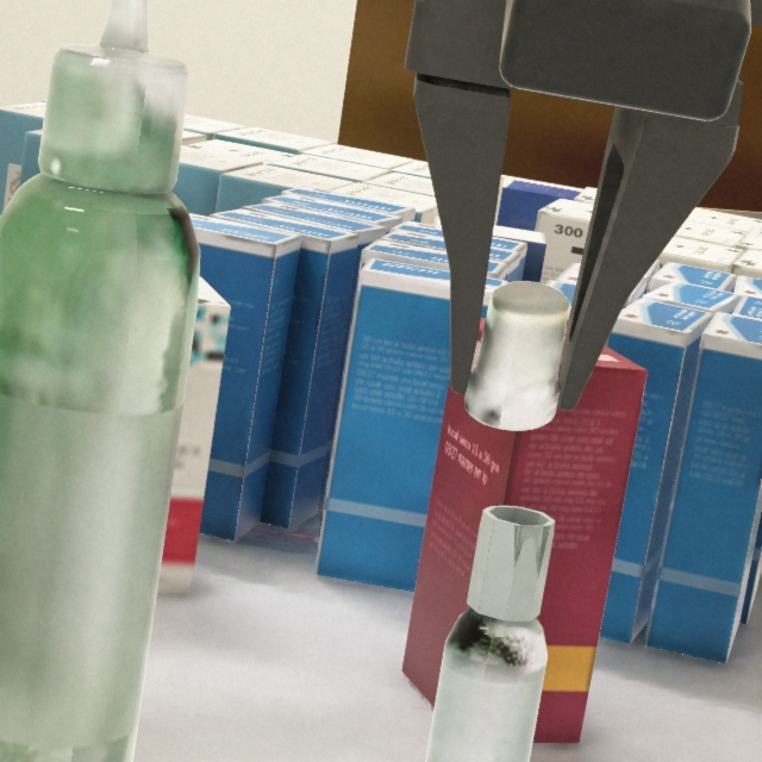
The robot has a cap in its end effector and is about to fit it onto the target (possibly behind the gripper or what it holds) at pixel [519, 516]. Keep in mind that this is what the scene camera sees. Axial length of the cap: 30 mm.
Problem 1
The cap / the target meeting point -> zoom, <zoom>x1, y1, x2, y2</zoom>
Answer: <zoom>250, 220, 640, 610</zoom>
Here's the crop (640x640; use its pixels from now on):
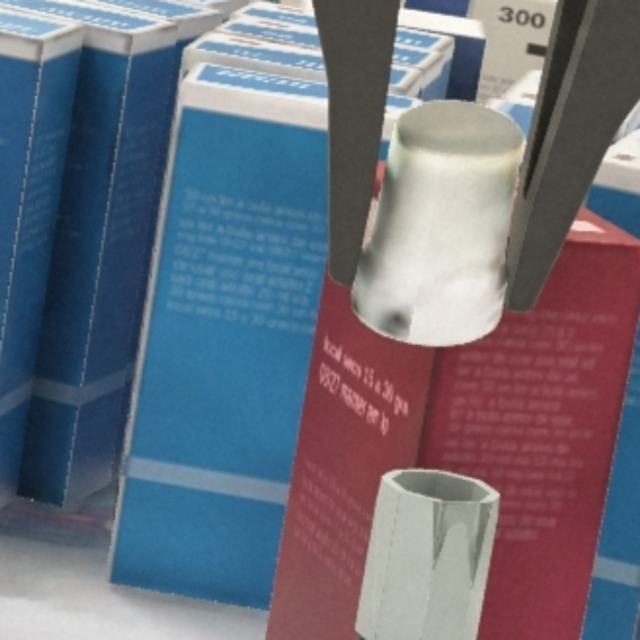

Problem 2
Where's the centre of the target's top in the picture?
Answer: (441, 486)

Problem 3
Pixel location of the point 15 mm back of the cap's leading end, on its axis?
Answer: (442, 219)

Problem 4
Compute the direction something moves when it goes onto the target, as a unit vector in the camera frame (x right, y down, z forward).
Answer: [-0.15, 0.96, 0.22]

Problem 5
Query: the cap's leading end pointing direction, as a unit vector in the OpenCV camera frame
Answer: [-0.13, 0.85, 0.50]

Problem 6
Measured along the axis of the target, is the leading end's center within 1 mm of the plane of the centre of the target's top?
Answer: No

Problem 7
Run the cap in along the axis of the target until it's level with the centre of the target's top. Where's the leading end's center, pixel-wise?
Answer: (396, 479)

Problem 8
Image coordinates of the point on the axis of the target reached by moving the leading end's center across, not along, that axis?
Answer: (470, 317)

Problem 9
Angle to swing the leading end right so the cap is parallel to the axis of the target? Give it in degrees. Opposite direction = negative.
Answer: +1

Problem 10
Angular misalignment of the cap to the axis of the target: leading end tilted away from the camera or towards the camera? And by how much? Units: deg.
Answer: 18 deg away
